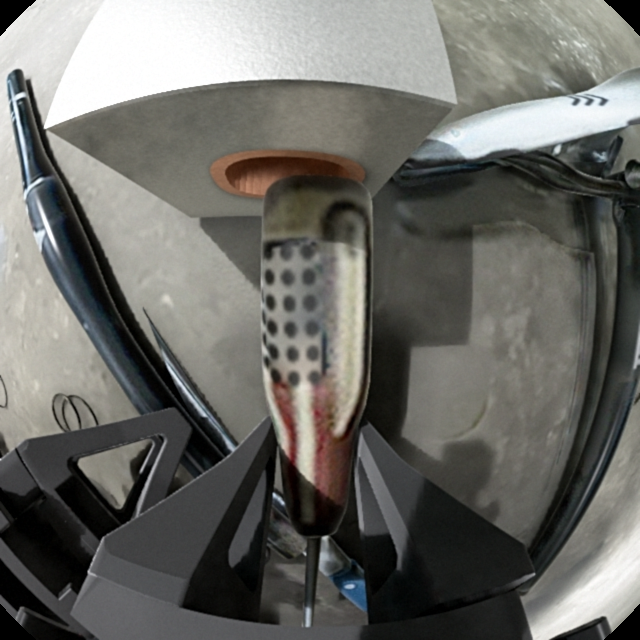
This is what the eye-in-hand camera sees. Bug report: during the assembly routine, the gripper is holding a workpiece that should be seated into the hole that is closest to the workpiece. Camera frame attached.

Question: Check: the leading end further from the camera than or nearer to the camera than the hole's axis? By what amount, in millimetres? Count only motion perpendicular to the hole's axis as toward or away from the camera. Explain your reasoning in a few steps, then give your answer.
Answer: Leading end at (317, 187), hole at (287, 179)
Gap along the axis ≈ 1.8 mm
Pushed straight in, it lands at (317, 182)
Its miss has a component of 1.7 px further from the camera
Scale that way ≈ 1.07 px/mm
Offset = 1.7 / 1.07 = 1.6 mm
=> 1.6 mm further

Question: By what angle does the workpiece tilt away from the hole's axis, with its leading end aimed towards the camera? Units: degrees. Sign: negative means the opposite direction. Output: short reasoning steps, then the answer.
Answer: Leading end at (317, 187)
50 mm back along its center line: (313, 344)
If it were straight, that would be at (313, 344)
The difference has a component of 0.2 px nearer to the camera
At about 0.64 px/mm, that's 0.2 / 0.64 = 0.3 mm
Its rear end leans asin(0.3 / 50) = 0° that way
=> 0

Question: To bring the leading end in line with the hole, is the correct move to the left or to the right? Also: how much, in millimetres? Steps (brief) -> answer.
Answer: Leading end at (317, 187), hole at (287, 179)
Gap along the axis ≈ 1.8 mm
Pushed straight in, it lands at (317, 182)
Its miss has a component of 30.5 px to the right
Scale that way ≈ 3.17 px/mm
Offset = 30.5 / 3.17 = 9.6 mm
=> 9.6 mm left

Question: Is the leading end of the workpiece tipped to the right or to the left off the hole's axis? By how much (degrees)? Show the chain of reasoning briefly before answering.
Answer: Leading end at (317, 187)
50 mm back along its center line: (313, 344)
If it were straight, that would be at (313, 344)
The difference has a component of 0.6 px to the right
At about 3.17 px/mm, that's 0.6 / 3.17 = 0.2 mm
Its rear end leans asin(0.2 / 50) = 0° that way
=> 0°
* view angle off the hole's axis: 69°
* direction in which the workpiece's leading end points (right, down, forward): [0.02, -0.99, -0.11]
